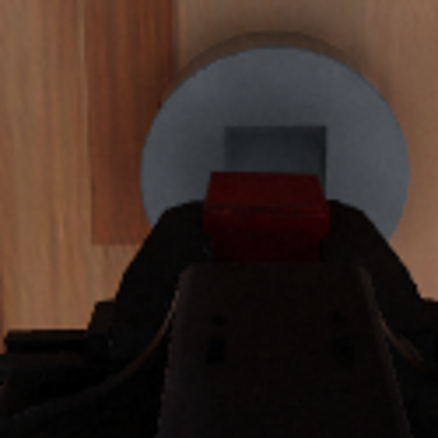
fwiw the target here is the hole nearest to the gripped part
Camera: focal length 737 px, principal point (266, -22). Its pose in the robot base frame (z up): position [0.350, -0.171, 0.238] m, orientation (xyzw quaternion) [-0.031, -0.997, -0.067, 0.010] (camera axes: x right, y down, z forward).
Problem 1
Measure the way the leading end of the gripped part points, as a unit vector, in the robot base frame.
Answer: [0.00, 0.14, -0.99]

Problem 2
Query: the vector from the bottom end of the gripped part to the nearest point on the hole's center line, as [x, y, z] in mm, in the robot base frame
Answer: [-4.3, -1.7, 0.0]

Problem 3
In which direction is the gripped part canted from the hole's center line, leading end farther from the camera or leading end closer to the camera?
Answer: farther

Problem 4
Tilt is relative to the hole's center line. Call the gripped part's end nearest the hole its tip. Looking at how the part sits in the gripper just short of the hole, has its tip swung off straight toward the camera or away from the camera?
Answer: Its tip has swung 8° away from the camera.

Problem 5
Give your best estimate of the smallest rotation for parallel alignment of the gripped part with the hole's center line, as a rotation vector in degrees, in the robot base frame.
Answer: [-8, 0, 0]

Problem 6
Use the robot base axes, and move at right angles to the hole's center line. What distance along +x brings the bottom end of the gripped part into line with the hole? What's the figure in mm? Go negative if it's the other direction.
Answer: -4

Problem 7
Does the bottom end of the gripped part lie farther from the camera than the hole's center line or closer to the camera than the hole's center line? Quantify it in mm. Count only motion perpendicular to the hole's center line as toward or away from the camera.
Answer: farther, 2 mm

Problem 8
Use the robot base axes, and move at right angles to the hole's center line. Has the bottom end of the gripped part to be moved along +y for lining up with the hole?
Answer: no
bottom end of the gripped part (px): (262, 228)
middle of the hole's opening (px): (274, 178)
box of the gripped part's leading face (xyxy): [206, 169, 318, 286]
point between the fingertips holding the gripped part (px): (262, 238)
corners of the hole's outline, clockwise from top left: (223, 126), (326, 125), (325, 229), (223, 230)
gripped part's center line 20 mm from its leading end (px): (263, 256)
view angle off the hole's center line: 23°
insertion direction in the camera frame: [-0.02, -0.13, 0.99]
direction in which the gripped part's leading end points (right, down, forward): [-0.02, 0.00, 1.00]

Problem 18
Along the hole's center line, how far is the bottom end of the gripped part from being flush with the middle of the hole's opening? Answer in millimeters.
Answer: Can't tell exactly from this far: probably 23 to 46 mm. A closer look would help.
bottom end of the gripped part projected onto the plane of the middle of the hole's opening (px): (260, 184)
